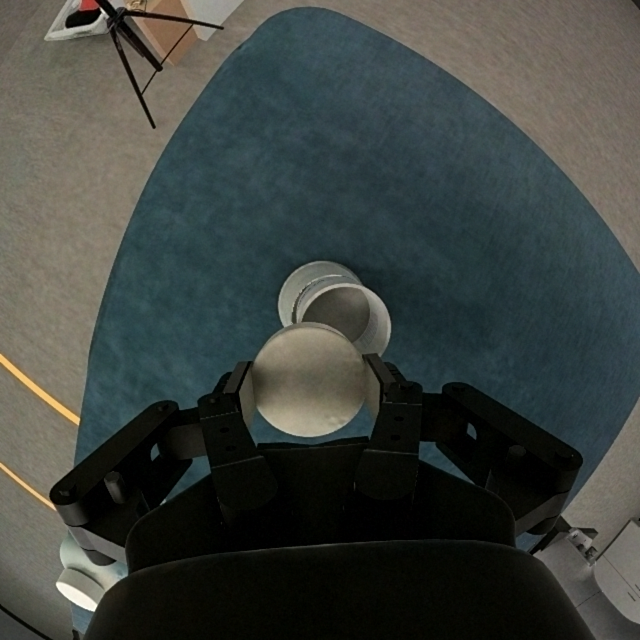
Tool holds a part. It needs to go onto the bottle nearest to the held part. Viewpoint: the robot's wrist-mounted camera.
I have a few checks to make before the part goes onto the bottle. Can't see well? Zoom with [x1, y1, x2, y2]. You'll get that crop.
[170, 220, 420, 470]
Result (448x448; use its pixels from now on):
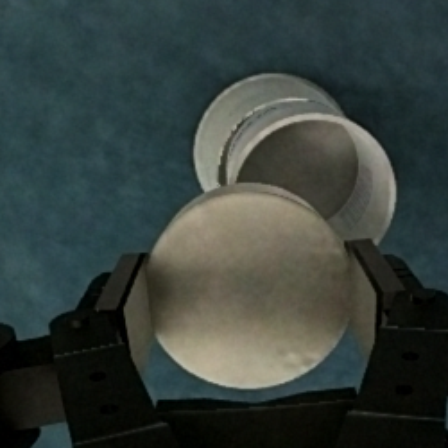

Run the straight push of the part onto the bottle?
Not yet. Swing the part's tail end 4° further from the camera, pivoting on its leading end. Move the part 23.7 mm to the right and 15.4 mm nearer to the camera. Then slide it straight on.
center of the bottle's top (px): (313, 199)
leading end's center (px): (248, 274)
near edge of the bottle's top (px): (291, 115)
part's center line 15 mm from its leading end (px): (249, 291)
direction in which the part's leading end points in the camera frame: [-0.05, -0.15, 0.99]
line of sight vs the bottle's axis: 16°
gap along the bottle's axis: 2.7 mm
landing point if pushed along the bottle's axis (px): (247, 270)
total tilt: 4°
